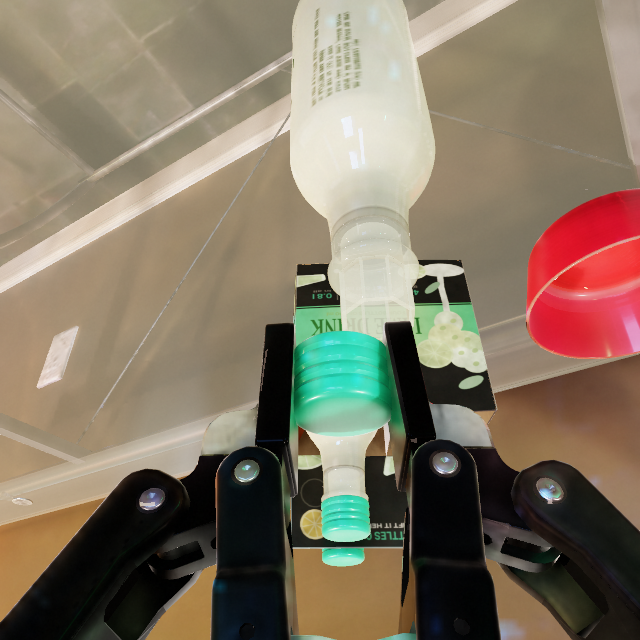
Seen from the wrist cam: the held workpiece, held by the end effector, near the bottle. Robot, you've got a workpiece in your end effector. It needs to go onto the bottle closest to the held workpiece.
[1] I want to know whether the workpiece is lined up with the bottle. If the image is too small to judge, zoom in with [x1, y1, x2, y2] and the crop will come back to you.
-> [250, 240, 480, 470]
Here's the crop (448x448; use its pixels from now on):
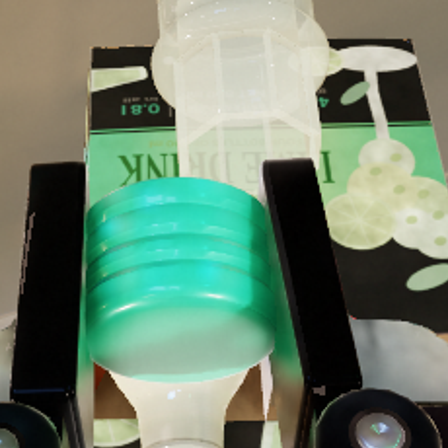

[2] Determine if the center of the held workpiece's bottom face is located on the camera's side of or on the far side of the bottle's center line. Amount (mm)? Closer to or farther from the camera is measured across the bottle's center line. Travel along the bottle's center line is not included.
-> 4 mm to the far side

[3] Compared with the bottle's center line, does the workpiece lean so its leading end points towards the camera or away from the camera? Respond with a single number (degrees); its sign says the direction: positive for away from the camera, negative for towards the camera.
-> -1

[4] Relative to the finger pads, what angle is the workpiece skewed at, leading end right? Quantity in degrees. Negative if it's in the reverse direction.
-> 0

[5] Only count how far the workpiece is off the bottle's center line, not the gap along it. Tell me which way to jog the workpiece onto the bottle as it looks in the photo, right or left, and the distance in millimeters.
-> Right, 10 millimeters
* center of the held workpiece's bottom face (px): (175, 226)
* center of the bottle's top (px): (248, 156)
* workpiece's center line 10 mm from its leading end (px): (178, 293)
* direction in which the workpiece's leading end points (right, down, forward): [-0.01, -0.82, 0.58]
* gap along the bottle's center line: 8 mm
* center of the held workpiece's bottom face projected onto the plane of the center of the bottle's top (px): (173, 178)
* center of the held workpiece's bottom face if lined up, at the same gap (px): (253, 204)
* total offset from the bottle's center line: 11 mm
